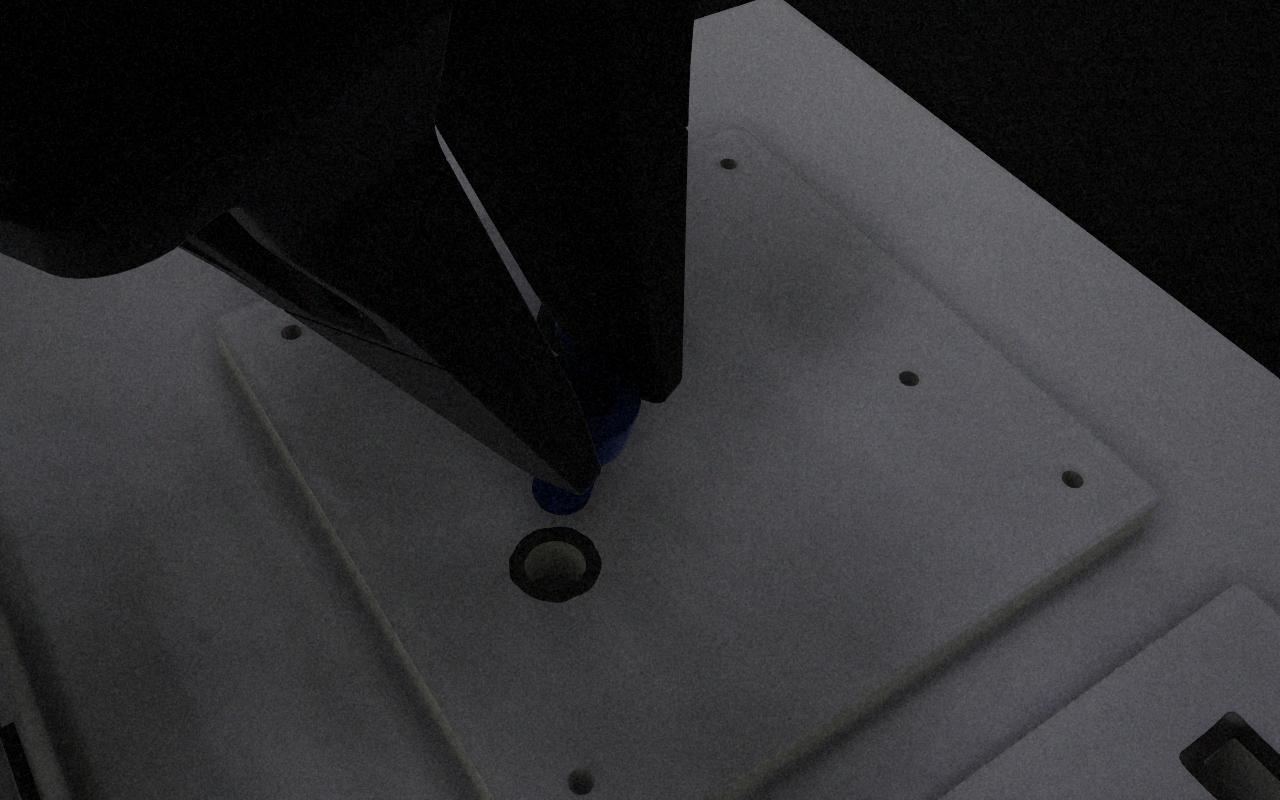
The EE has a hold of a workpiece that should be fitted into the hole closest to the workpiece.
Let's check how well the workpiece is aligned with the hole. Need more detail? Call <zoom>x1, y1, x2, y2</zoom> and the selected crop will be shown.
<zoom>320, 300, 730, 710</zoom>
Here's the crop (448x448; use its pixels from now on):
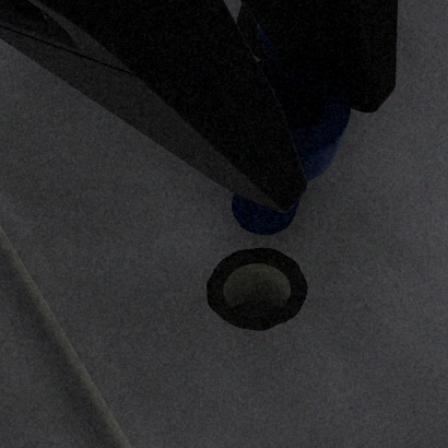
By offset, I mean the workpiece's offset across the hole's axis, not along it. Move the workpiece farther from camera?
No
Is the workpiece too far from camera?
Yes
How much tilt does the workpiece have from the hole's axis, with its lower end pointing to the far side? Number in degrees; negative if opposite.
+12
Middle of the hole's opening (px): (257, 287)
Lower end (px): (263, 206)
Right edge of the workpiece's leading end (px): (296, 208)
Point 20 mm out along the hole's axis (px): (258, 195)
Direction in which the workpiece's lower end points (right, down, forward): [-0.17, 0.48, 0.86]
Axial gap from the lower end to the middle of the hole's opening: 9 mm
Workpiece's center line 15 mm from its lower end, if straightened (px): (264, 132)
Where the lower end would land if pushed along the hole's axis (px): (263, 246)
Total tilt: 13°
